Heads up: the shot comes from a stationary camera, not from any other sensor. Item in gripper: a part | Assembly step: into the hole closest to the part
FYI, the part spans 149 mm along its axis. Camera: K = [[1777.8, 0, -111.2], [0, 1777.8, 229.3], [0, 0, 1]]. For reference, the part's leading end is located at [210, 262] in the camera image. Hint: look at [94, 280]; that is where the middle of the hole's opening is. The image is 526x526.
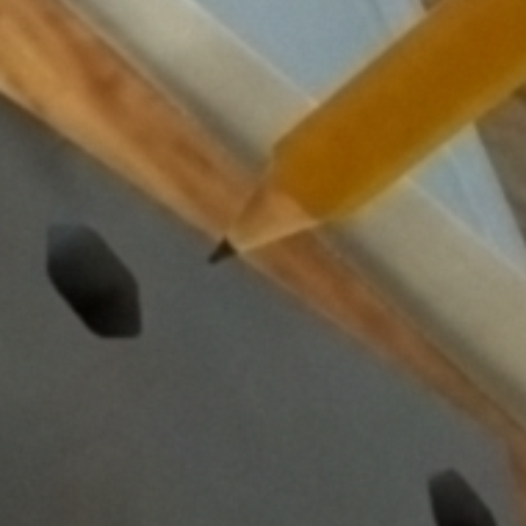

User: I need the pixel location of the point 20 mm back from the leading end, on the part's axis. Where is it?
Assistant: [386, 119]
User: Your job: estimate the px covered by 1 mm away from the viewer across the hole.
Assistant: 6.2
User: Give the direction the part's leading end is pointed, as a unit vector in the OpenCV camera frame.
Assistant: [-0.53, 0.54, 0.66]
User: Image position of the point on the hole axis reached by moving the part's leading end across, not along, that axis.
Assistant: [180, 223]
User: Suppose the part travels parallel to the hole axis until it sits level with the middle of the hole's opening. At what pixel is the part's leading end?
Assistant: [122, 318]
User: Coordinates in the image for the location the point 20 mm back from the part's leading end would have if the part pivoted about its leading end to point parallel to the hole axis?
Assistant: [412, 133]
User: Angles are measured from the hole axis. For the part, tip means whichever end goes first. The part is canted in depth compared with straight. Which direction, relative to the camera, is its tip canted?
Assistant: Away from the camera
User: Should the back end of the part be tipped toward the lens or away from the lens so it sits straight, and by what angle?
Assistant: Away from the lens, 6°
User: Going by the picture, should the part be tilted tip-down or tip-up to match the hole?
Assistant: tip-up
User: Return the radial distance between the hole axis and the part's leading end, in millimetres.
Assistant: 4.0 mm
